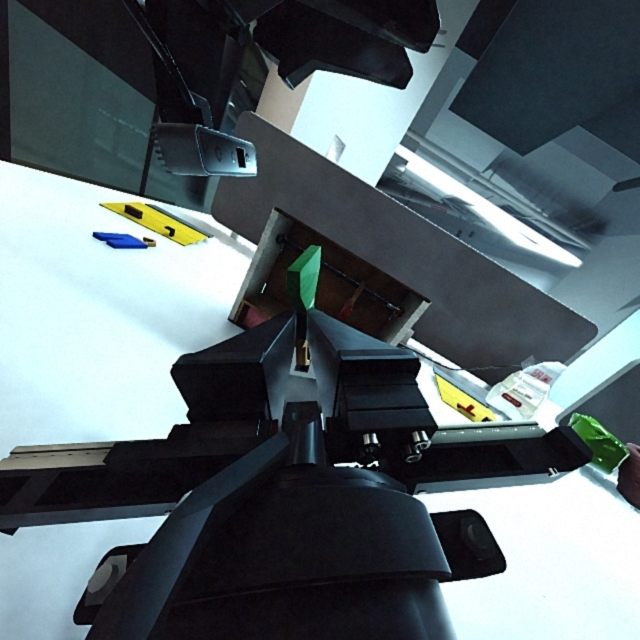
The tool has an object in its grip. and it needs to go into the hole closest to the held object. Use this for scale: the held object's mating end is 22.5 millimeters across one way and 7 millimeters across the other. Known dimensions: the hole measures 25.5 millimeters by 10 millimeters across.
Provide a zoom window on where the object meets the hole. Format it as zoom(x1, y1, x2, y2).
zoom(220, 250, 410, 440)
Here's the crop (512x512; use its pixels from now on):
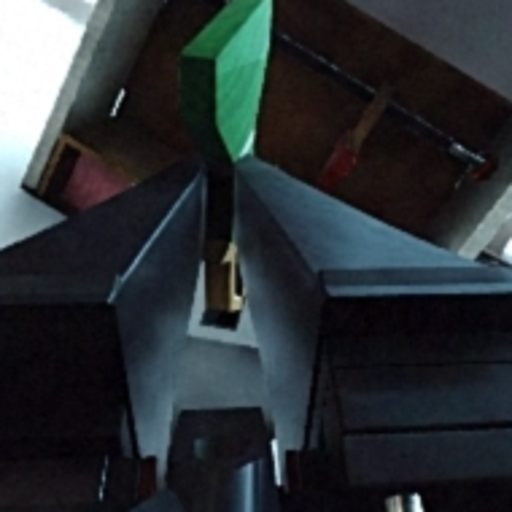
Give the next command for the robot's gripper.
Twist the object 2° counterclockwise, as seen from its rear end. Move the object 11.2 mm away from the camera. Then slide it straight in.
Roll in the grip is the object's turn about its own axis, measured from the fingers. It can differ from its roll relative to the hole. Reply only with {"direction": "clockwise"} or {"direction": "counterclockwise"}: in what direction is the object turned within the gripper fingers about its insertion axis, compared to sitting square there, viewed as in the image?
{"direction": "clockwise"}
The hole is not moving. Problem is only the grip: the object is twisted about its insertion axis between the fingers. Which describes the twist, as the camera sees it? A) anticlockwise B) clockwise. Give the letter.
B
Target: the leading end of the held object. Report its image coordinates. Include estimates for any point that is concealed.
[229, 307]
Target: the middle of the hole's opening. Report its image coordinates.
[229, 293]
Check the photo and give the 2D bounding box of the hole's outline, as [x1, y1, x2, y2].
[202, 264, 253, 327]
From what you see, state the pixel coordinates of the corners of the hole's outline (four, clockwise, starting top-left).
[224, 264], [253, 269], [235, 327], [202, 321]
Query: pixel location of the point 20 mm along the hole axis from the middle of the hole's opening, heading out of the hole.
[229, 244]
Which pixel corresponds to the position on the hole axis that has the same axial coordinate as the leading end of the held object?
[229, 280]
